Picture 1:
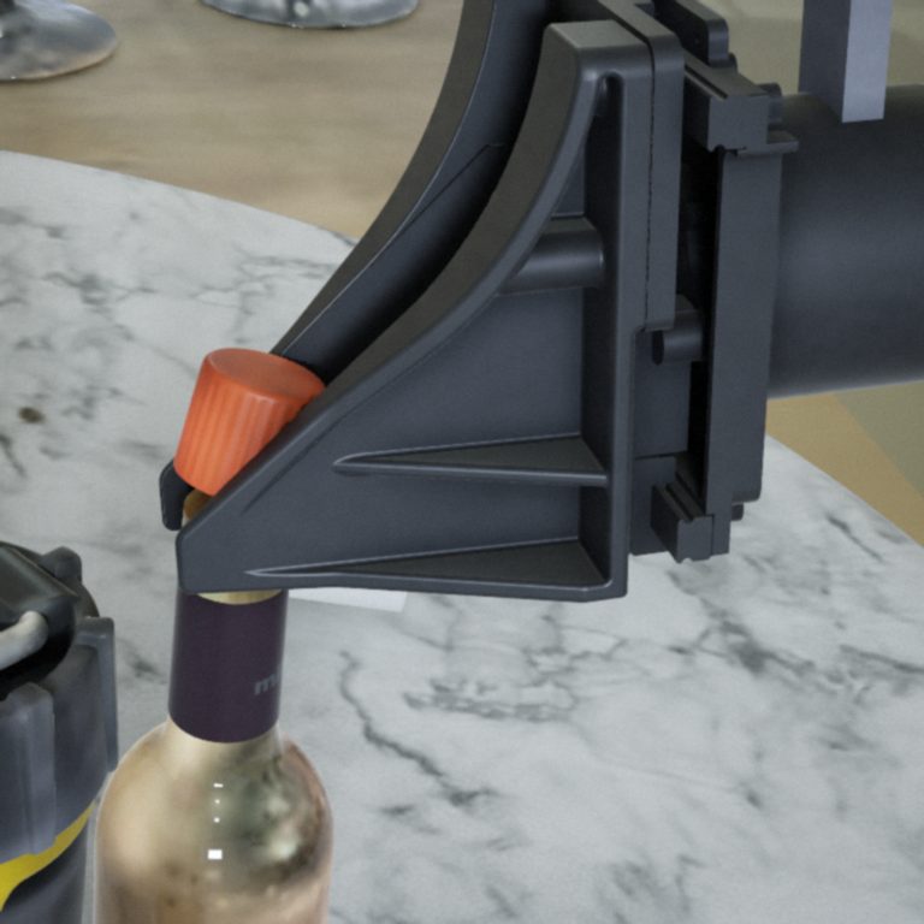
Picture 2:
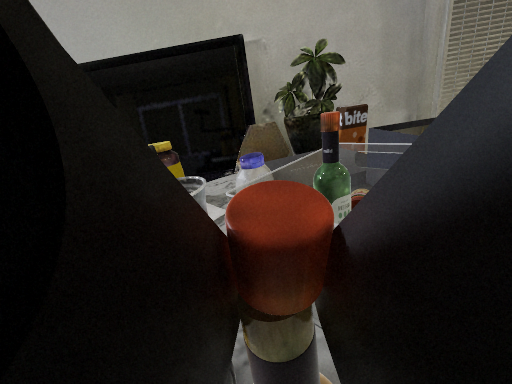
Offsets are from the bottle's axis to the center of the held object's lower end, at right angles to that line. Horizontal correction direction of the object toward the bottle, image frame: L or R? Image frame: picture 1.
R
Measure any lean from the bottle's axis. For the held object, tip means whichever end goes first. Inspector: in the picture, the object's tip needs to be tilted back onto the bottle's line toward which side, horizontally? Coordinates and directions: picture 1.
Right
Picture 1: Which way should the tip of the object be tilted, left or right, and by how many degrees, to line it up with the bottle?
Right, 10.9 degrees
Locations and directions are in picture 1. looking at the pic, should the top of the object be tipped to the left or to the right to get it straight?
left
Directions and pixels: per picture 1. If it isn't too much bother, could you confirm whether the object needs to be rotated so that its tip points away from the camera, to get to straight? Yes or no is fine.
Yes
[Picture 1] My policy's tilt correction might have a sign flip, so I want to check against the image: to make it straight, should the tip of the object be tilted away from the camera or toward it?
The tip should be tilted away from the camera.
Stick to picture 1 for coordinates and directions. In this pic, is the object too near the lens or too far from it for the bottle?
Too far
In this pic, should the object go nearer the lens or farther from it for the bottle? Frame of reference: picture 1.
Nearer
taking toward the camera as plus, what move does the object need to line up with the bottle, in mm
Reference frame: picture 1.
+2 mm
